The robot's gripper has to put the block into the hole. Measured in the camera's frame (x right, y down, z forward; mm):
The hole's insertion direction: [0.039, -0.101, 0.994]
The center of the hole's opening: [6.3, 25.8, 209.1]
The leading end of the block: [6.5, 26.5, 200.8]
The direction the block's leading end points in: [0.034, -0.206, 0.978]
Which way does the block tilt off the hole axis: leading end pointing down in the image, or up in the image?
up

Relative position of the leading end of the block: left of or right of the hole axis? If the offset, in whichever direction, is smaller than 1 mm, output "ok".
ok

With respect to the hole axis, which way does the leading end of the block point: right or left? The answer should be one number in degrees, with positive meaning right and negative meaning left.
-0.3
